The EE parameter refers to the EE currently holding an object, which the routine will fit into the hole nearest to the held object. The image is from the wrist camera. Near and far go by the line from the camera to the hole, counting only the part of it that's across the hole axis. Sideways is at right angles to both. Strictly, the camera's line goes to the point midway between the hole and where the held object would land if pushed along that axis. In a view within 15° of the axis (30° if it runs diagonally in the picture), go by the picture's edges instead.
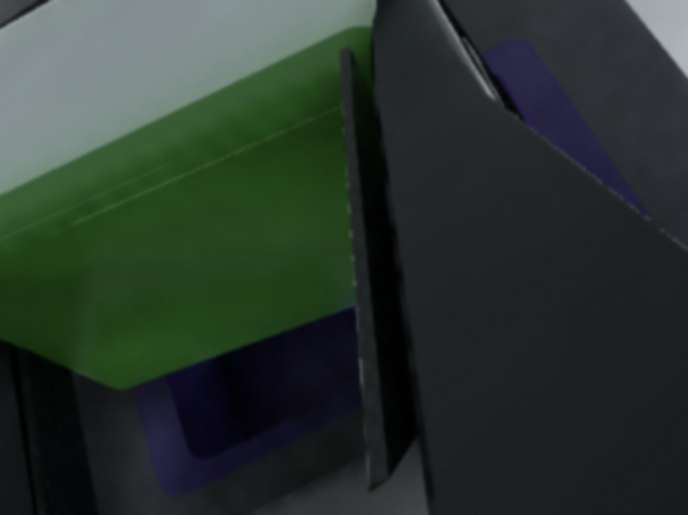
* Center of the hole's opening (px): (346, 262)
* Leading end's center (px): (290, 225)
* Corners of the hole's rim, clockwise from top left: (135, 271), (494, 65), (614, 251), (193, 467)
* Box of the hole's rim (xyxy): [135, 65, 614, 467]
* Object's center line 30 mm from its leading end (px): (141, 109)
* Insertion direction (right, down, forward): [0.49, 0.46, 0.75]
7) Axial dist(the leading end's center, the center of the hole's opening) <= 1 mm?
No
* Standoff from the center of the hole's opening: 8 mm
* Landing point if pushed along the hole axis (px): (317, 249)
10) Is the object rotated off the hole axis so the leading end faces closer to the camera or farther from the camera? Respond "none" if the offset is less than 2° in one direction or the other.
Closer
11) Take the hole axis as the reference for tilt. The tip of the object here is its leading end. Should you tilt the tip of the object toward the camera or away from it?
away
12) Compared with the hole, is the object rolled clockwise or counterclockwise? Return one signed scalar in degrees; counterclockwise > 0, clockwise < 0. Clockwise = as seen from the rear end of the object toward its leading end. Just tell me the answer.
-10.3
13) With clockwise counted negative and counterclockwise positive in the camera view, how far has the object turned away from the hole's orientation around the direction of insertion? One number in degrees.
-10.3°
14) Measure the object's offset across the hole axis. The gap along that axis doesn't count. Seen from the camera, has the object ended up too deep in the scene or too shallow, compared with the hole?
Too deep
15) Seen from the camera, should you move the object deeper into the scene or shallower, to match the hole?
Shallower
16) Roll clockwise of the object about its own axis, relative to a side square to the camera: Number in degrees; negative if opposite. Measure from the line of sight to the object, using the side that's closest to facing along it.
35.5
